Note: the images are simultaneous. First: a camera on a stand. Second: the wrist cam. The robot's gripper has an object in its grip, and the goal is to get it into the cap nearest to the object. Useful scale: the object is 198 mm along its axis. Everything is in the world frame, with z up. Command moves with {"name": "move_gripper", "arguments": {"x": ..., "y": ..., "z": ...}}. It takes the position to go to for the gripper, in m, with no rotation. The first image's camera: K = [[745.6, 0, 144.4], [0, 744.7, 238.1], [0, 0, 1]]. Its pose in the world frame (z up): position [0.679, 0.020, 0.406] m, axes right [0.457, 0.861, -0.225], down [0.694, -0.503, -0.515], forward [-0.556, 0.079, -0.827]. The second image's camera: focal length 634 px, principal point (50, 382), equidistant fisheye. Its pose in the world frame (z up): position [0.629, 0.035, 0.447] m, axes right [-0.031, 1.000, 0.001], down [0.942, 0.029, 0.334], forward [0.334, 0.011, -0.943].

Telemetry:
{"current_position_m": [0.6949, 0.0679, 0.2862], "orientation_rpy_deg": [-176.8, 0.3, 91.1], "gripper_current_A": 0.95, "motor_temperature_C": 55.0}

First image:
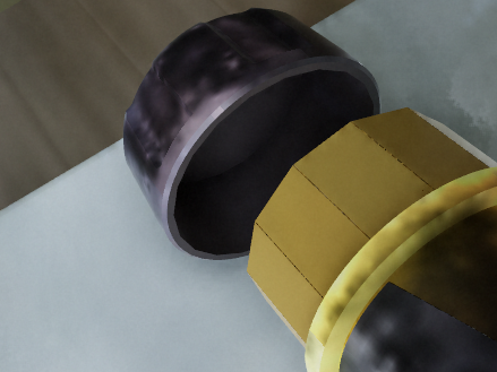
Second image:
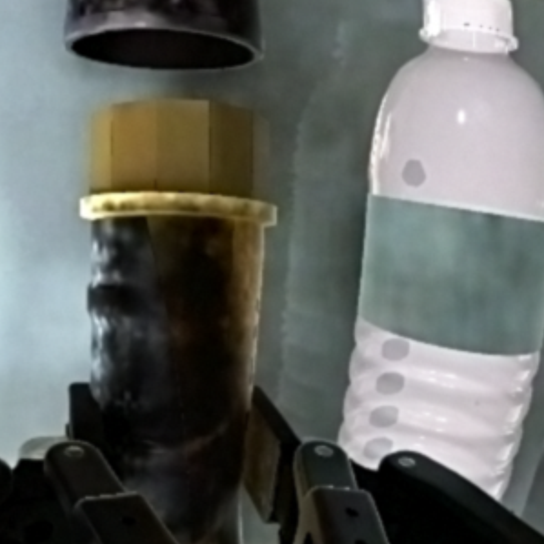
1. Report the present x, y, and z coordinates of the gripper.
[0.6949, 0.0679, 0.2862]
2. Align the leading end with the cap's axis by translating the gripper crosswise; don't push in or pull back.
{"name": "move_gripper", "arguments": {"x": 0.6949, "y": 0.0631, "z": 0.2854}}
